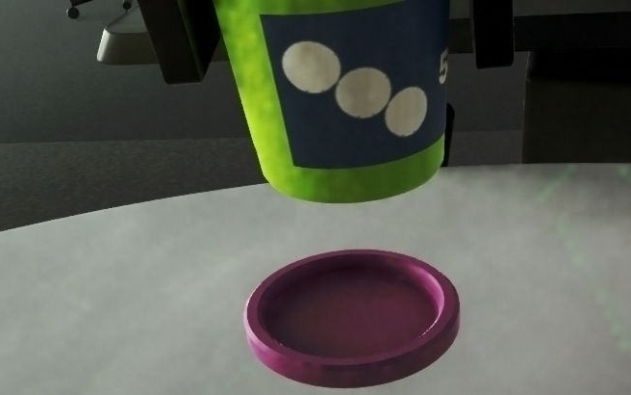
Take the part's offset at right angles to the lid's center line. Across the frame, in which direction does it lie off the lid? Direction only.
right

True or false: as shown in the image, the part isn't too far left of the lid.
True

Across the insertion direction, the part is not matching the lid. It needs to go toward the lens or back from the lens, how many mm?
Back from the lens, 2.7 mm.

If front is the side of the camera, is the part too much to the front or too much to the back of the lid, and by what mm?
Too much to the front, 2.7 mm.
